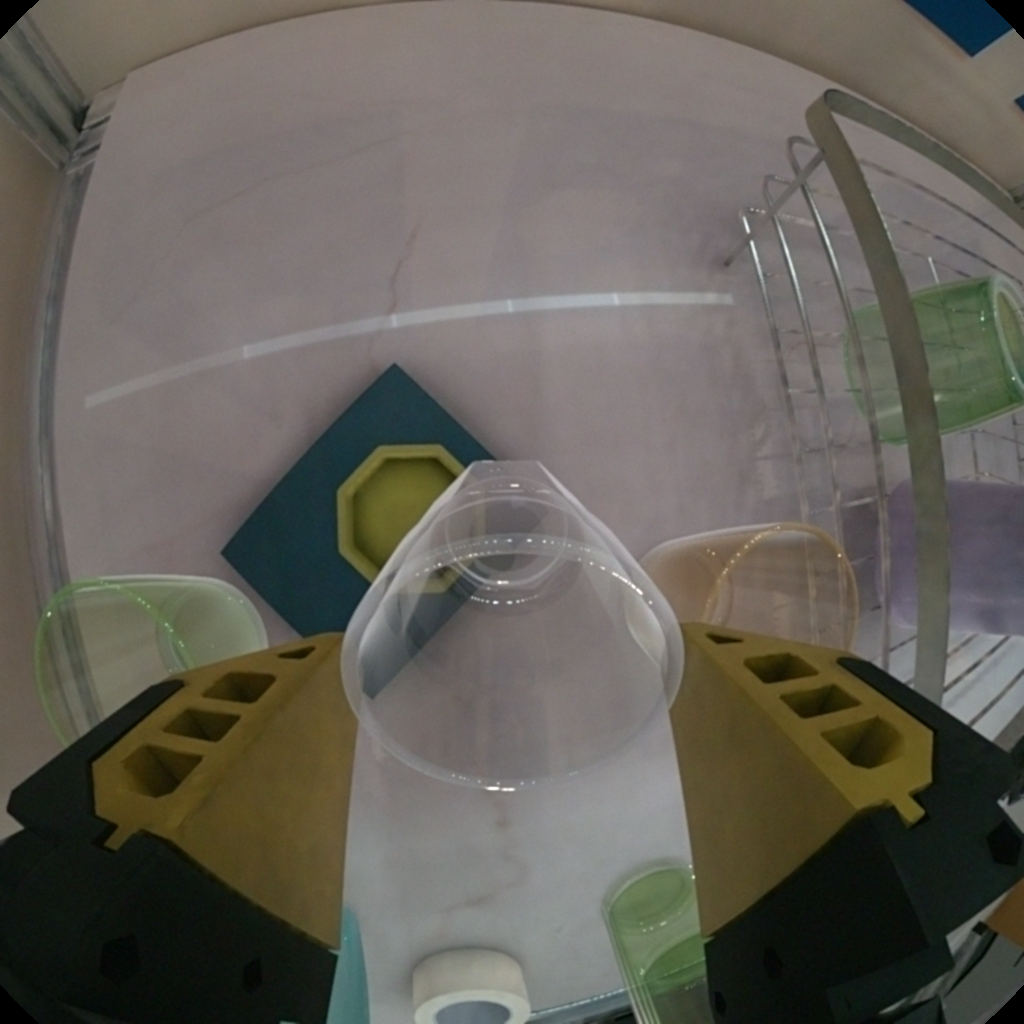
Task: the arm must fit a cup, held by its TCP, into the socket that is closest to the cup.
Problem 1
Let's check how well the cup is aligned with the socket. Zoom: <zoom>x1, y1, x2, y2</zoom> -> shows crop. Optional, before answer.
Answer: <zoom>290, 240, 820, 770</zoom>
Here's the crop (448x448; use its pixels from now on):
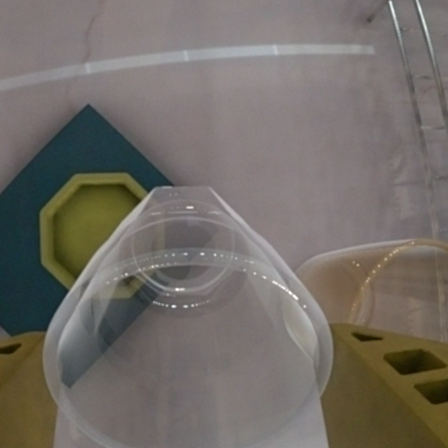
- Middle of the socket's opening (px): x=102, y=236
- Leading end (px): x=182, y=243
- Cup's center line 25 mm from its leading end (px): x=184, y=277
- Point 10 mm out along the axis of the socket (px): x=100, y=236
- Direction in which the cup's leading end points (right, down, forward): [-0.03, -0.39, 0.92]

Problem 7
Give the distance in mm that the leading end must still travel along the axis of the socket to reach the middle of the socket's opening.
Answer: Unclear from nearly end-on: about 18 to 37 mm. A side view would help.
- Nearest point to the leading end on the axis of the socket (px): x=98, y=236
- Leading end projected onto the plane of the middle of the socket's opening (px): x=173, y=241

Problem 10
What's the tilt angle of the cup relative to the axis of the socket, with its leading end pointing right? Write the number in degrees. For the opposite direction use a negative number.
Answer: 7

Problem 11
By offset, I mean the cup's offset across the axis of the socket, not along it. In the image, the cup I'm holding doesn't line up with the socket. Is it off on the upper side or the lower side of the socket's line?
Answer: lower

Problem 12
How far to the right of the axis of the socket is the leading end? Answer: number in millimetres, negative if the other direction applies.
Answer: 31

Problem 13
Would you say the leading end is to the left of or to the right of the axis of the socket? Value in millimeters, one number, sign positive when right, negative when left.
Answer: 31

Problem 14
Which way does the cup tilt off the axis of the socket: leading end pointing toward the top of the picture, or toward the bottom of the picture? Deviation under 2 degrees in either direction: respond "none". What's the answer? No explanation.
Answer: Up
